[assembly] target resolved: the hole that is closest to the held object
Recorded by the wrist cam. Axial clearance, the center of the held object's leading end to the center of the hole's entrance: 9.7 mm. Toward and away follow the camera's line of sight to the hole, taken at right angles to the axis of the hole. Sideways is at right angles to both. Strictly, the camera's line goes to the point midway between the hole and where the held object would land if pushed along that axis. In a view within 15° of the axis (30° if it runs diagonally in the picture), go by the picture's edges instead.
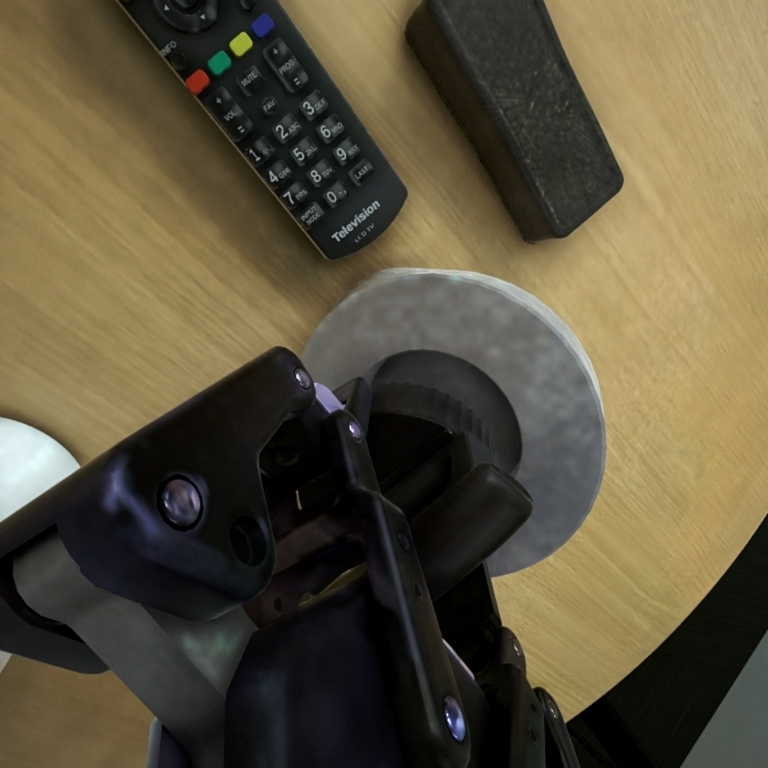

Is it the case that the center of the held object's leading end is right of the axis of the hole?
no

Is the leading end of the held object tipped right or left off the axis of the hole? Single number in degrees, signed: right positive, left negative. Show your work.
Leading end at [403, 464]
20 mm back along its center line: [396, 499]
If it were straight, that would be at [381, 490]
The difference has a component of 17.1 px right
At about 3.05 px/mm, that's 17.1 / 3.05 = 5.6 mm
Its back end leans asin(5.6 / 20) = 16° that way, so its leading end points left
Answer: -16

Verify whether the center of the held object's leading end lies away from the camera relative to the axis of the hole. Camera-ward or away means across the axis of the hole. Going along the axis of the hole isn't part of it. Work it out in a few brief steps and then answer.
Leading end at [403, 464], hole at [426, 439]
Gap along the axis ≈ 9.7 mm
Pushed straight in, it lands at [411, 454]
Its miss has a component of 21.2 px away from the camera
Scale that way ≈ 2.24 px/mm
Offset = 21.2 / 2.24 = 9.5 mm
Answer: yes

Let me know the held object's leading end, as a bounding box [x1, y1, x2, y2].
[313, 380, 498, 535]

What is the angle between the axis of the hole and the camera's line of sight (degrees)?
29°

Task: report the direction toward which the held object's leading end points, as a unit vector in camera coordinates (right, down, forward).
[0.16, -0.42, 0.89]
